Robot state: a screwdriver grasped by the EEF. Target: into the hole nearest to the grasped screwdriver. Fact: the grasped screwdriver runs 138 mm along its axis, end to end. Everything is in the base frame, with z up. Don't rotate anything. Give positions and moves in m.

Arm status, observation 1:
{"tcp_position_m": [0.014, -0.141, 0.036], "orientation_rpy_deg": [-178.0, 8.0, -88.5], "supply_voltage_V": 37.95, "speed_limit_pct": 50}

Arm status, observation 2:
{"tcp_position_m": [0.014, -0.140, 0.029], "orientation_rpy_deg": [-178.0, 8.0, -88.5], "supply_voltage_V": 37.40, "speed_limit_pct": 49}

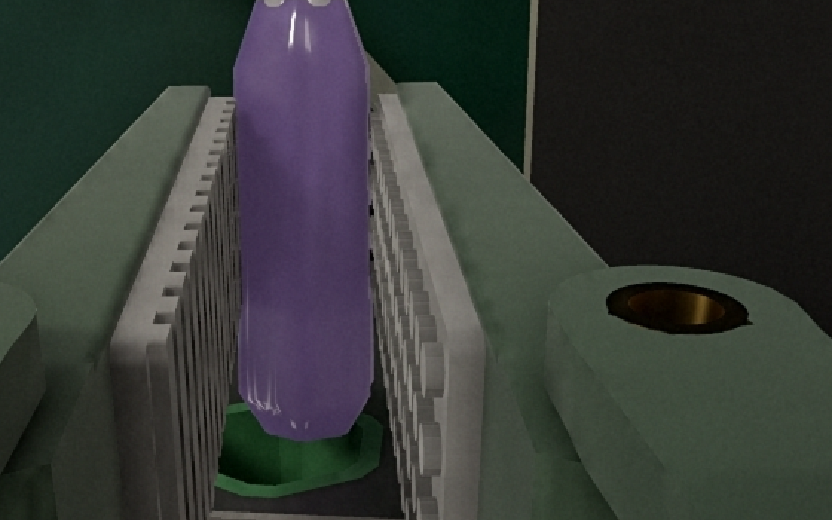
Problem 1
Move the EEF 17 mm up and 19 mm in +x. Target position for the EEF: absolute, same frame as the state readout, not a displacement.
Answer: [0.033, -0.140, 0.046]
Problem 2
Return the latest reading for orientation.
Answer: [-178.0, 8.0, -88.5]
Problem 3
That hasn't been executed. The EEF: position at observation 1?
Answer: [0.014, -0.141, 0.036]
